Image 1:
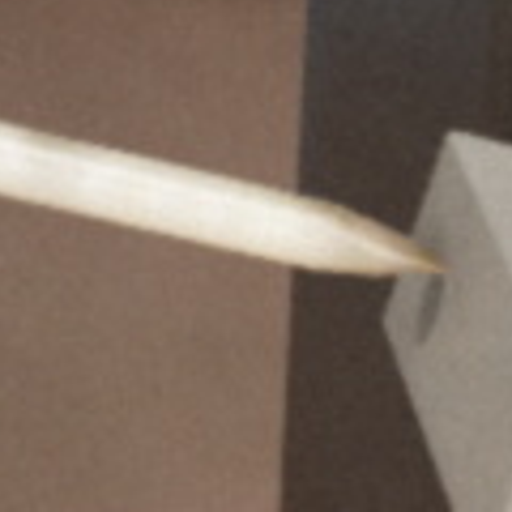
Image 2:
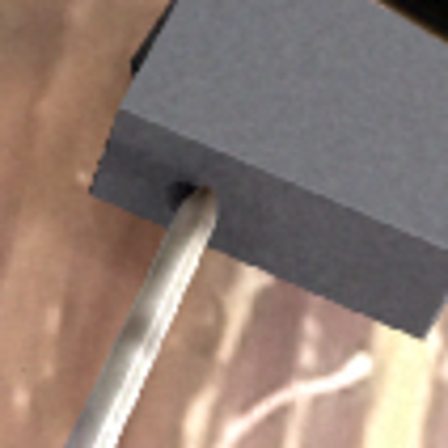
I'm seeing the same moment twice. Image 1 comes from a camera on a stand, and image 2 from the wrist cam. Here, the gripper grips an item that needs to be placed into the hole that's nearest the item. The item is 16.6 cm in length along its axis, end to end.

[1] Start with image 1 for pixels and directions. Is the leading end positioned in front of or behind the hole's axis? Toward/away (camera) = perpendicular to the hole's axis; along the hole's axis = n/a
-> In front
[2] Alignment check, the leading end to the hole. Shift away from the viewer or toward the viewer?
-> Away
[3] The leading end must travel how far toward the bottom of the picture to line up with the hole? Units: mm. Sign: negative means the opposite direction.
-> 3.1
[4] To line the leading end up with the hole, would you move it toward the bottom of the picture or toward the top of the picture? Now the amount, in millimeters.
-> Down, 3.1 mm
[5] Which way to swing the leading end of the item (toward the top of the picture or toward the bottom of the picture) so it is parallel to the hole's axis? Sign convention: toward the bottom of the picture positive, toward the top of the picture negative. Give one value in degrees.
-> 1
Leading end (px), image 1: [441, 265]
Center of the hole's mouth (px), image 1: [429, 307]
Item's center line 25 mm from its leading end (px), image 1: [104, 183]
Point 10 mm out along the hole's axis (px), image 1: [298, 274]
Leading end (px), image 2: [209, 188]
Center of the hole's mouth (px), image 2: [184, 199]
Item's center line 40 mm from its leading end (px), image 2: [104, 411]
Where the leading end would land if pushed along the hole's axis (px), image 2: [211, 184]
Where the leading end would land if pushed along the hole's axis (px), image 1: [452, 268]
